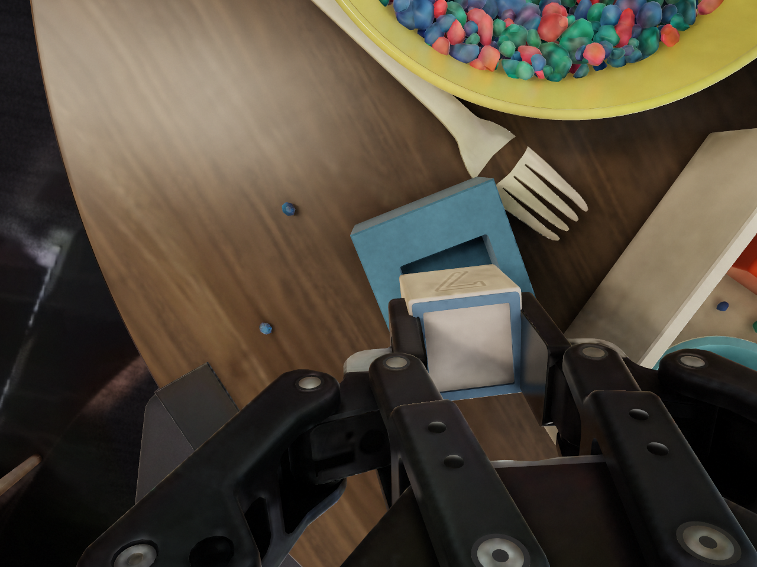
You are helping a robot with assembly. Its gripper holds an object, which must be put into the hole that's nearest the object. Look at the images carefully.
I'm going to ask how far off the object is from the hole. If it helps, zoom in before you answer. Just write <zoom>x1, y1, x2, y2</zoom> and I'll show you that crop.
<zoom>310, 140, 570, 400</zoom>
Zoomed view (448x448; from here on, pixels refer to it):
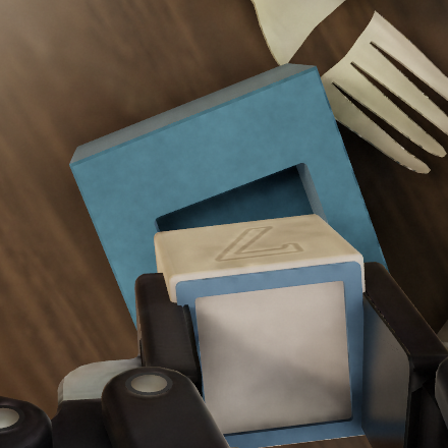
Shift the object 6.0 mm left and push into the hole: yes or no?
No. That move goes the wrong way. Swing the object's tail end 3.5° left and 2.8° up in the image, pivoting on its leading end. Twist it 15.0° counterclockwise, as seen from its tail end. Move the object 6.0 mm right. Then guide it straight in.
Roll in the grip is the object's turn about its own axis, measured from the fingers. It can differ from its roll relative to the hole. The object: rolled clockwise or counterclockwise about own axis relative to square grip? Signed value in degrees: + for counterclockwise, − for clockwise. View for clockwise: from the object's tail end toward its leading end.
4.2
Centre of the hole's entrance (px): (256, 264)
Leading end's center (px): (242, 301)
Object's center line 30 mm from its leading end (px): (277, 359)
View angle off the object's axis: 19.9°
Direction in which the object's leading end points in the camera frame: [-0.06, -0.24, 0.97]
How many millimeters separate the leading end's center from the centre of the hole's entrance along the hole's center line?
Hard to tell from nearly end-on: about 20 to 42 mm. A look from the side would help.
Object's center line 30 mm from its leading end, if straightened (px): (265, 350)
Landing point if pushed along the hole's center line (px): (227, 269)
